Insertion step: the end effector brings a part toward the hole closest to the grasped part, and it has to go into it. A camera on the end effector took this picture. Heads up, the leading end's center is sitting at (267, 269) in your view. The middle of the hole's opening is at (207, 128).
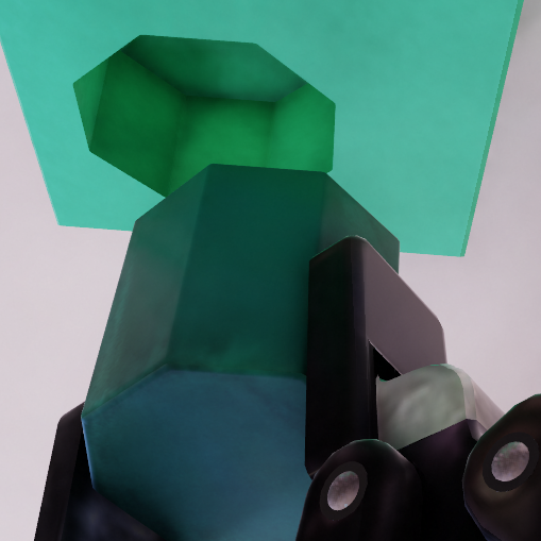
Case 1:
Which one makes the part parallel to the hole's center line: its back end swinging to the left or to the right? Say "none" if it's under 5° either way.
none
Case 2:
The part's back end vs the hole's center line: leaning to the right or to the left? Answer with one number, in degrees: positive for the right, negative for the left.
-2
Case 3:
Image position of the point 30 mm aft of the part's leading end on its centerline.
(244, 419)
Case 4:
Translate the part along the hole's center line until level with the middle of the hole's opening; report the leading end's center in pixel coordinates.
(282, 139)
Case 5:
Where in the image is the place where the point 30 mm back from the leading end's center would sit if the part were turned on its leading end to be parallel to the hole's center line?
(245, 451)
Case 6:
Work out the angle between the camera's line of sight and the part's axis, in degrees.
42°
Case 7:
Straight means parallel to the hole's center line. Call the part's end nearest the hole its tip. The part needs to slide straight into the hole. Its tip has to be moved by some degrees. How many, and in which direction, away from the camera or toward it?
16 degrees, toward the camera.
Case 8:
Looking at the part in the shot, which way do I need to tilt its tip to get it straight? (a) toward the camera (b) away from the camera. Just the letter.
a
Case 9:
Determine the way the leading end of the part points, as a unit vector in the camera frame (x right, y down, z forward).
[0.07, -0.72, 0.69]
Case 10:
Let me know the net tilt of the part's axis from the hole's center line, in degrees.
16°
